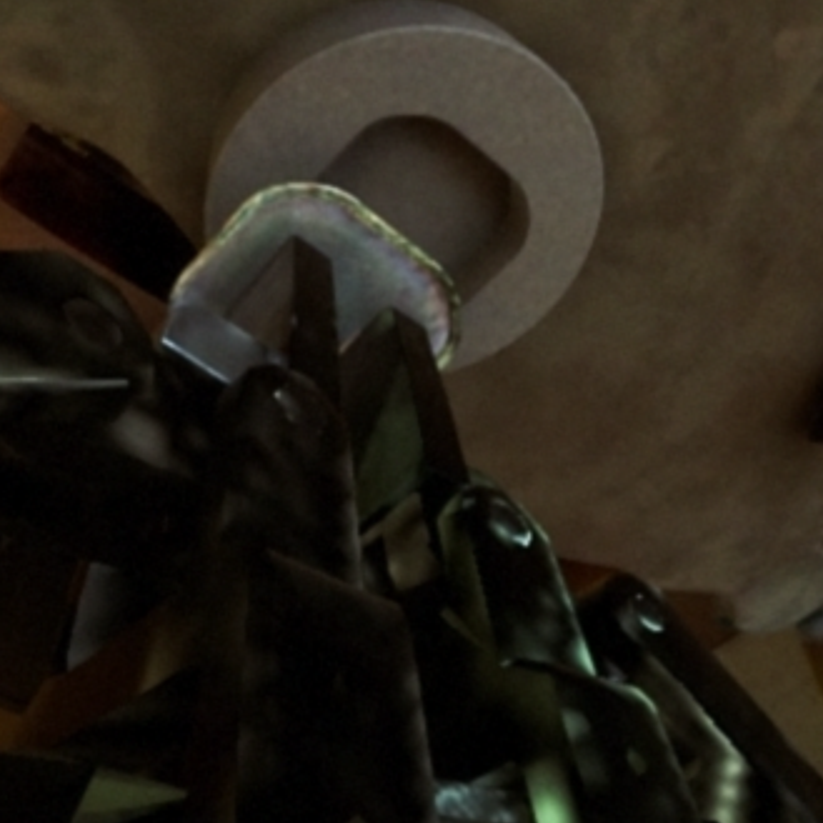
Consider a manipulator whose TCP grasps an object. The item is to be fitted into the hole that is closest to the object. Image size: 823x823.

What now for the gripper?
Tilt the object's back end 4° left and 12° away from the camera, pivoting on its leading end. Shift the object 20 mm right and 7 mm away from the camera. Then push it straight in.

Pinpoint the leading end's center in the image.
[316, 318]

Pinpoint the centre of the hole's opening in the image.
[414, 227]

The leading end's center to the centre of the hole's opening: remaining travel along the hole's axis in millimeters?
29 mm

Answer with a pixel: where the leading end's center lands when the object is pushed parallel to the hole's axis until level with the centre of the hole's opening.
[302, 226]
